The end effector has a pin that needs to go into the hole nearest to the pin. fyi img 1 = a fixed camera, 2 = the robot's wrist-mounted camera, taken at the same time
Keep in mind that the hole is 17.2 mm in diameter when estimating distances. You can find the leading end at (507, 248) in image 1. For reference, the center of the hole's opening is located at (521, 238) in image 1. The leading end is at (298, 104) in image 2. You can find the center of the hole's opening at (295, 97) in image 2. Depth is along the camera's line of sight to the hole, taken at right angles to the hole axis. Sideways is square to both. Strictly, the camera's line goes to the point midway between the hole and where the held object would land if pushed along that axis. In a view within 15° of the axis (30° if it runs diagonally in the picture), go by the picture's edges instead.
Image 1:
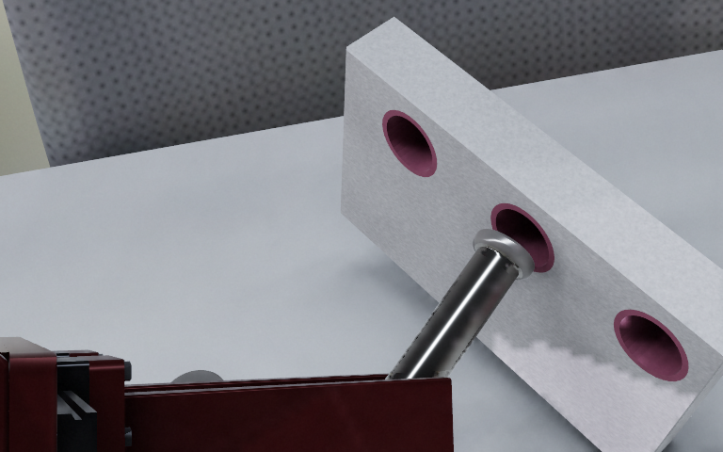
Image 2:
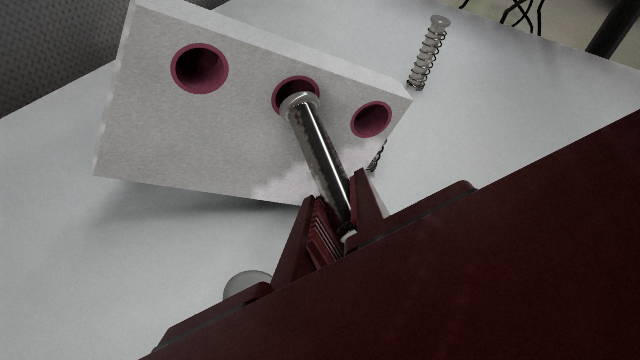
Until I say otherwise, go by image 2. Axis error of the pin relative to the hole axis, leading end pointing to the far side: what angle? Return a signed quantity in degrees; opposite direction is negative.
-16
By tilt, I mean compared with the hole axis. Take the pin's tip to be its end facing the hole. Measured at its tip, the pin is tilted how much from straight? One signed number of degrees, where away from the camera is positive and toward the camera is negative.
-16°
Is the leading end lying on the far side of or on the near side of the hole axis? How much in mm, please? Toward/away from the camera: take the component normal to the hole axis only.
0.2 mm to the near side
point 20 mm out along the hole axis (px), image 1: (466, 284)
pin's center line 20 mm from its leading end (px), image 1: (462, 312)
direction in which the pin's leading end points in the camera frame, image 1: [0.58, -0.76, 0.30]
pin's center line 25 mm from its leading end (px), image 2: (319, 154)
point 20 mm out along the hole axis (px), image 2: (309, 126)
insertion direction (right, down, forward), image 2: [-0.30, -0.67, 0.68]
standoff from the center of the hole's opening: 5.0 mm
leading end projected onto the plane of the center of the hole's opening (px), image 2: (294, 97)
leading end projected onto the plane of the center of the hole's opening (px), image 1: (520, 237)
